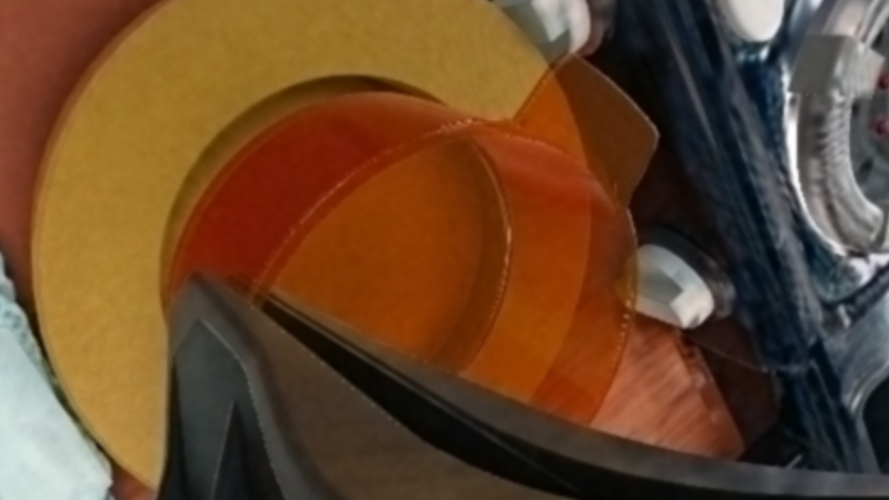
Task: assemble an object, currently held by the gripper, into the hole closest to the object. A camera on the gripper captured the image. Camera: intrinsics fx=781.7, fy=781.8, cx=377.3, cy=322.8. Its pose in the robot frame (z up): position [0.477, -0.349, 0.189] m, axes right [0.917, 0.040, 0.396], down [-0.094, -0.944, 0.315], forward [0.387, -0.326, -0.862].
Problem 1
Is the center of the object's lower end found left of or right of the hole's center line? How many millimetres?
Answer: Left, 4.8 mm
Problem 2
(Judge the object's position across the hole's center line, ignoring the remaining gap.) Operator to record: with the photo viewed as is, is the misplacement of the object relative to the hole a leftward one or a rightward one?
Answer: Leftward
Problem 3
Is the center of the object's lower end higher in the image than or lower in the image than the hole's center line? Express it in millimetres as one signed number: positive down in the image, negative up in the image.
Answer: -0.6
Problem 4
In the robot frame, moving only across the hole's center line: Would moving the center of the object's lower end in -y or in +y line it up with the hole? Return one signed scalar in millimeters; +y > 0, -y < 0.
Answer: -0.4
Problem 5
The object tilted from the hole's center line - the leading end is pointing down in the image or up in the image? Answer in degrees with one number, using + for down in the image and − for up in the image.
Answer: -7
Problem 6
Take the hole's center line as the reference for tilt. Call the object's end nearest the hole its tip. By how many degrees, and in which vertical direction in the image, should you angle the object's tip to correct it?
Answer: 7° down
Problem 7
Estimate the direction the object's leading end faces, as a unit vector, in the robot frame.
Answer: [-0.12, 0.12, -0.99]
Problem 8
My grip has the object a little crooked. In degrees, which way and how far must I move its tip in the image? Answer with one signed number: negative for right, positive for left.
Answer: -7°
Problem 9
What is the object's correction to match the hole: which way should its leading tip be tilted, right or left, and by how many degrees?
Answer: Right, 7 degrees
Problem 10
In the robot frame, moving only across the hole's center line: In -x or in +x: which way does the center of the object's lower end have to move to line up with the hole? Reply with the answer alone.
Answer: +x
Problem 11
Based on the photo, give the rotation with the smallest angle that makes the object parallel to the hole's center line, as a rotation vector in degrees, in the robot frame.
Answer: [-7, -7, 0]
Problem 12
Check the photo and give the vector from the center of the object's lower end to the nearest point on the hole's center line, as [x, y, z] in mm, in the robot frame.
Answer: [4.8, -0.4, 0.0]
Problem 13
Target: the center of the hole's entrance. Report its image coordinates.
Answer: [351, 271]
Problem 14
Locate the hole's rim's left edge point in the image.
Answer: [159, 294]
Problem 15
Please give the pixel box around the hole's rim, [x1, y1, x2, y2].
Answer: [160, 74, 512, 442]
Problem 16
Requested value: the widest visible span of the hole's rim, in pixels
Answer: 379 px
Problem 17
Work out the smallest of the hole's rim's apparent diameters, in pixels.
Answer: 340 px
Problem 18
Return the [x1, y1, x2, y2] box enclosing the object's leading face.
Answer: [164, 91, 511, 455]
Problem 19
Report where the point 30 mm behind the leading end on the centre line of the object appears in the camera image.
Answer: [434, 350]
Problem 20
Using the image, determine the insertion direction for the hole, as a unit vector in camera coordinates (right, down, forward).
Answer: [-0.40, -0.32, 0.86]
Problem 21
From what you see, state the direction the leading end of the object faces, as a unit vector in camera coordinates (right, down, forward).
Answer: [-0.50, -0.41, 0.77]
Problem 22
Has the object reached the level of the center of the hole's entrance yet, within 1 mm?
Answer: No
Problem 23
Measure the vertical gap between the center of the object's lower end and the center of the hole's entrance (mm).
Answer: 15.2 mm
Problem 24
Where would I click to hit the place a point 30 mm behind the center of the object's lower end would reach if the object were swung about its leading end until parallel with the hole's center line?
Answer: [418, 335]
